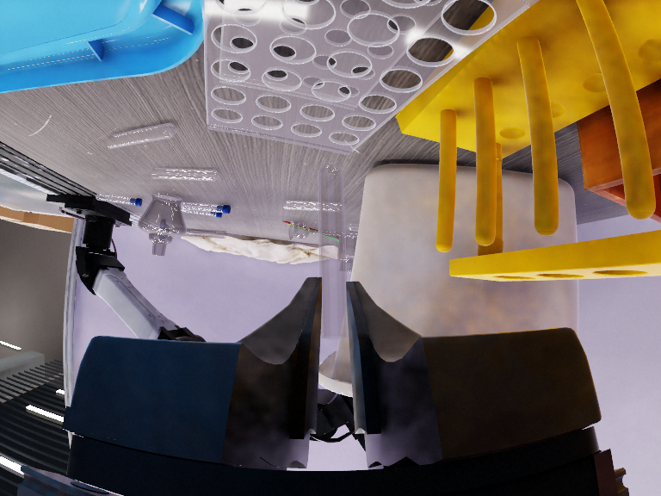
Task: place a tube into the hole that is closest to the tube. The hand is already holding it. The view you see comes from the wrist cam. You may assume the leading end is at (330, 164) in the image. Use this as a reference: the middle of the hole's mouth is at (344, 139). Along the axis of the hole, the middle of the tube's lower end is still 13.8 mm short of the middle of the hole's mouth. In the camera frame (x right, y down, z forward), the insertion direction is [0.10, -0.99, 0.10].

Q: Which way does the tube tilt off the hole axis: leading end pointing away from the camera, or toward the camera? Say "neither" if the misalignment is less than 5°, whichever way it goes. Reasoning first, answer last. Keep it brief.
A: If it were straight, the tube would be seen about 70° from end-on
It's seen about 67° from end-on
Its back end leans 70 - 67 = 3° toward the camera, so its leading end points away from the camera
Final answer: neither

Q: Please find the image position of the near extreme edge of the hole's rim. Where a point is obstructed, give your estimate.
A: (344, 133)

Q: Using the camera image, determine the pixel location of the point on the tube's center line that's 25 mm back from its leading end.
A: (331, 216)

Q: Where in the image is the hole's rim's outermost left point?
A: (329, 137)

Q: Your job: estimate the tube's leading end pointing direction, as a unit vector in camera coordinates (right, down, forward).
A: [-0.02, -0.99, 0.15]

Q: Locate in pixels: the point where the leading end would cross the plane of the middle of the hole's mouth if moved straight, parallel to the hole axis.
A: (333, 137)

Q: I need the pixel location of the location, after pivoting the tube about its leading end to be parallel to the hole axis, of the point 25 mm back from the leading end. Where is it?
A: (324, 216)
